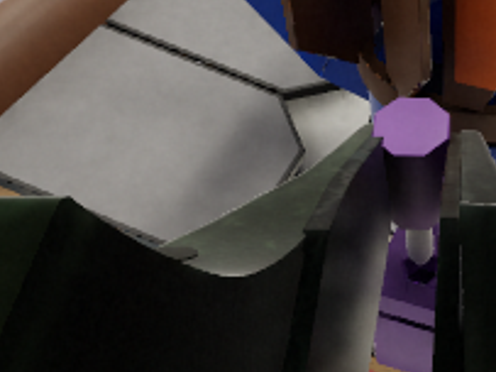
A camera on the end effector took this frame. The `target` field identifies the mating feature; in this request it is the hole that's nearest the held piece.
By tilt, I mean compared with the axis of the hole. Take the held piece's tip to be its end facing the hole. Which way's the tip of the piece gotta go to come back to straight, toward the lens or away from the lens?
Toward
